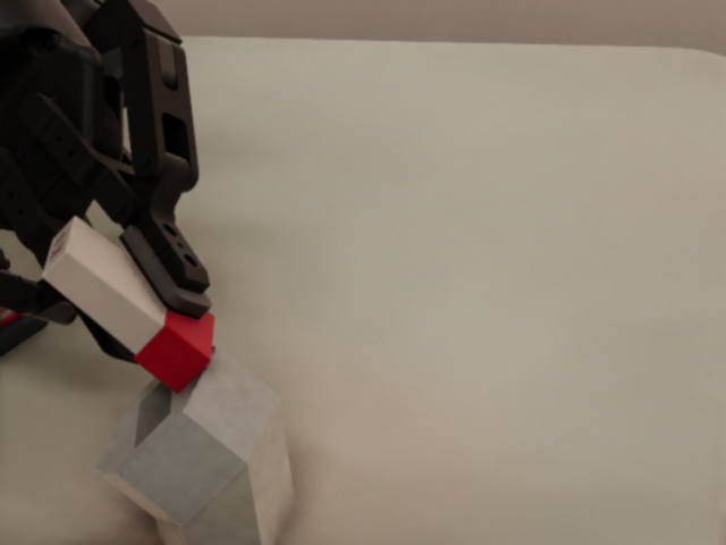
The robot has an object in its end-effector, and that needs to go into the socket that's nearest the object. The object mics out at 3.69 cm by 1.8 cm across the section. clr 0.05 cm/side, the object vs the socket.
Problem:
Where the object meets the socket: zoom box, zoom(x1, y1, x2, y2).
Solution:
zoom(20, 165, 400, 545)
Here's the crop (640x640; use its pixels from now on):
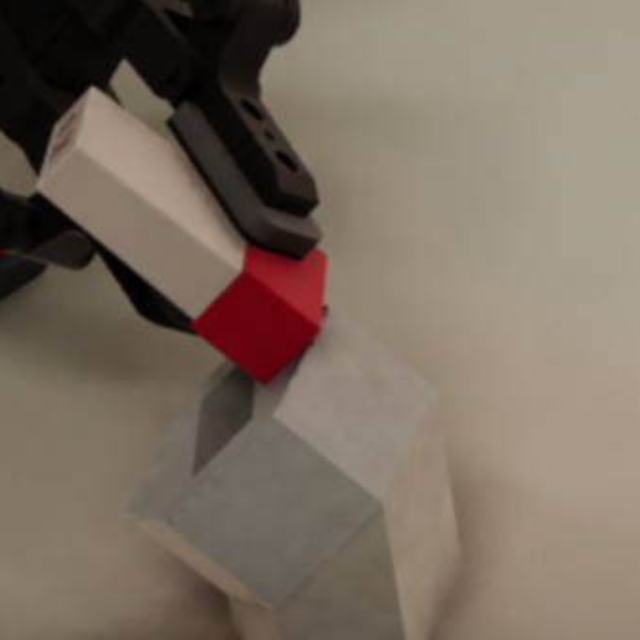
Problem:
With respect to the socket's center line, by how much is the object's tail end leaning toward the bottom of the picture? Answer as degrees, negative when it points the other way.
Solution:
1
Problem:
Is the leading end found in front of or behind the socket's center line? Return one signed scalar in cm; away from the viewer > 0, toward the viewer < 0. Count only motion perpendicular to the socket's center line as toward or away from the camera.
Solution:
-0.5
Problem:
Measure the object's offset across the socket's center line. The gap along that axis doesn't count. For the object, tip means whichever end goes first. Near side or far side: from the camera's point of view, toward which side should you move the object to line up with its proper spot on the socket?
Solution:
Far side
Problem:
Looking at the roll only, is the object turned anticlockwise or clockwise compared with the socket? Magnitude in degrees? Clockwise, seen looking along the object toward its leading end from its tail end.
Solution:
Clockwise, 2°
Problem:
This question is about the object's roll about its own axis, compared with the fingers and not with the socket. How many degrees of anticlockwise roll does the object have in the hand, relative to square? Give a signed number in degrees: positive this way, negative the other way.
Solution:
-1
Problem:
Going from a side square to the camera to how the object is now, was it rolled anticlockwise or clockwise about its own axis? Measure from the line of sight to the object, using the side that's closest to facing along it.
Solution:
Clockwise
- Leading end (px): (297, 320)
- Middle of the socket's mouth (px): (225, 409)
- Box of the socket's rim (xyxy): [191, 342, 258, 479]
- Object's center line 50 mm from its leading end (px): (115, 176)
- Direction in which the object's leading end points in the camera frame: [0.74, 0.61, 0.29]
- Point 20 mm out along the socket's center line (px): (154, 352)
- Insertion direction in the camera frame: [0.73, 0.62, 0.29]
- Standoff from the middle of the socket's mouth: 0.1 cm
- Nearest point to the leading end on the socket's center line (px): (220, 405)
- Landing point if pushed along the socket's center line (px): (302, 324)
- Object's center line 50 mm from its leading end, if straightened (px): (117, 173)
